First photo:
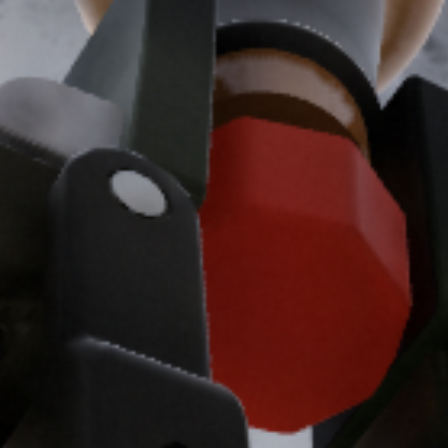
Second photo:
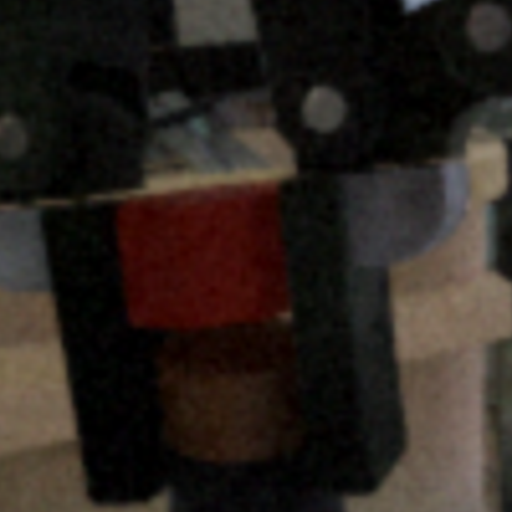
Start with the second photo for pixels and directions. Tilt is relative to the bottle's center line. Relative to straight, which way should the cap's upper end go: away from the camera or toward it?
Its upper end should go toward the camera.
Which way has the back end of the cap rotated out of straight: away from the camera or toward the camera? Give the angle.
Away from the camera, 8°
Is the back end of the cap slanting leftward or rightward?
It slants leftward.
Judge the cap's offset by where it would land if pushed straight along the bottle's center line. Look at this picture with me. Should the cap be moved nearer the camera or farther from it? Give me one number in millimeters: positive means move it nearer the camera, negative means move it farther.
+2 mm
